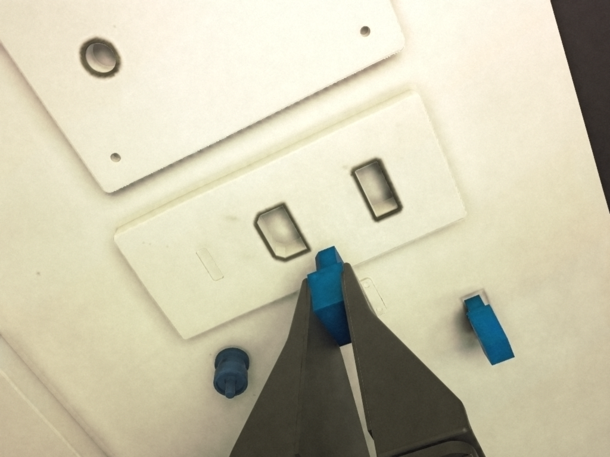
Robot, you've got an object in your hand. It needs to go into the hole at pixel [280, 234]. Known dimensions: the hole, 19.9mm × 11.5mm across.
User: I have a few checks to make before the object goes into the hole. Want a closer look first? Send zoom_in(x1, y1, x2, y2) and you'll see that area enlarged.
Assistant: zoom_in(220, 170, 470, 420)
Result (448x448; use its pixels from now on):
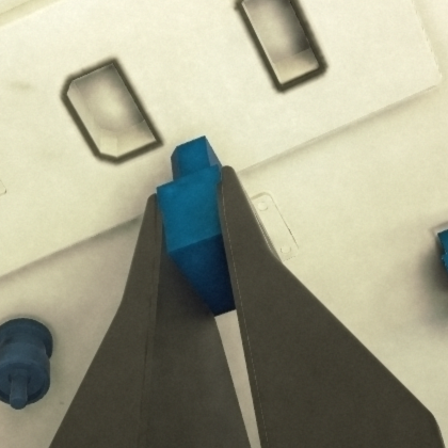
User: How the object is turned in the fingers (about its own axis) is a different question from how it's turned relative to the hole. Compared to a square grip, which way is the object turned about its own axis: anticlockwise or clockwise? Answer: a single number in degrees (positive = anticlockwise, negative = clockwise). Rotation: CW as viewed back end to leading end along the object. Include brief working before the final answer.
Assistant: Across its leading end, its midline runs from (182, 176) to (221, 162)
Square in the fingers, that would run from (183, 177) to (220, 162)
So it's rolled about 2° clockwise
=> -2
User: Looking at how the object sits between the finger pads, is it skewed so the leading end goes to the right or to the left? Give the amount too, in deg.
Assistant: 0 degrees
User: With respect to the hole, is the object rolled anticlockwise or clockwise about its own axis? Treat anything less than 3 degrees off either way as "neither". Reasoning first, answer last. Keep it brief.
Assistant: Across its leading end, its midline runs from (182, 176) to (221, 162)
Matched to the hole, that would run from (182, 177) to (220, 162)
So it's rolled about 1° clockwise
=> neither
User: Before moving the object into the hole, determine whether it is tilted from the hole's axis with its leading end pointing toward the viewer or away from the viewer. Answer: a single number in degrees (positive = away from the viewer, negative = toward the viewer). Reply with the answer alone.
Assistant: -16
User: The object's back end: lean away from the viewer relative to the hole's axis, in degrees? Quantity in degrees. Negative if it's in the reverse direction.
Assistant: 16
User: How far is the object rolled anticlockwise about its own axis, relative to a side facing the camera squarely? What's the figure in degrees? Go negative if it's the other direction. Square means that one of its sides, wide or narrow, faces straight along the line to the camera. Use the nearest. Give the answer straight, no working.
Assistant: 15
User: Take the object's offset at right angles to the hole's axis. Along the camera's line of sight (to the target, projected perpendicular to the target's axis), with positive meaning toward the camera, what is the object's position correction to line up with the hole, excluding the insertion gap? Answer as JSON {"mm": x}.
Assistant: {"mm": 8.1}
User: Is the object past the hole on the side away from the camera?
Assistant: Yes
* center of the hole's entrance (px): (109, 115)
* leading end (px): (201, 169)
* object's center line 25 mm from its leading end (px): (219, 271)
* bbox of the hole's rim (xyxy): [68, 65, 155, 158]
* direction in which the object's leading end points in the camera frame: [-0.09, -0.67, 0.74]
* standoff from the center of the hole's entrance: 12.0 mm
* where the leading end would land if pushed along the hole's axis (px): (196, 140)
